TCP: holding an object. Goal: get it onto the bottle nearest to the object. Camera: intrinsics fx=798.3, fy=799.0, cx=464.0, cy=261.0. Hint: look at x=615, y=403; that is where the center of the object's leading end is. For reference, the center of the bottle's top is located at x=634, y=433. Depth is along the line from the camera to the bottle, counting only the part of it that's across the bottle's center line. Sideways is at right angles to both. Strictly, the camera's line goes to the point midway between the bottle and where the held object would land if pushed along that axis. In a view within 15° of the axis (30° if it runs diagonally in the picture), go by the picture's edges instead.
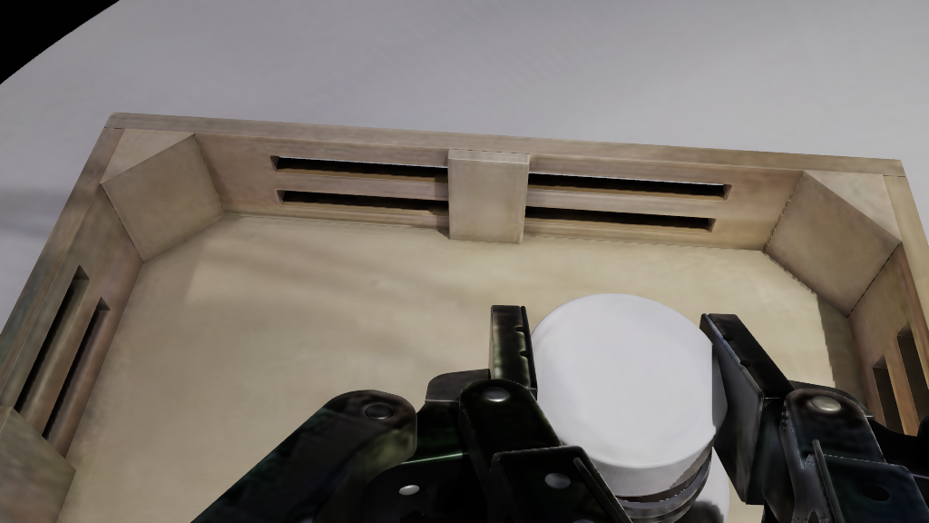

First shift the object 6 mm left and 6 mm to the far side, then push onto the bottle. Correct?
No. That move goes the wrong way. Swing the object's top 5° to the near side, pivoting on its bottom. Move the object 6 mm right and 6 mm to the far side. Then push it straight on.
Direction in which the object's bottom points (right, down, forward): [-0.02, 0.66, 0.75]
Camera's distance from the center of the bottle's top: 18.7 cm
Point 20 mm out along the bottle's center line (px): x=651, y=392
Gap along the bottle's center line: 21 mm
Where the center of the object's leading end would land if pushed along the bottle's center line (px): x=601, y=444
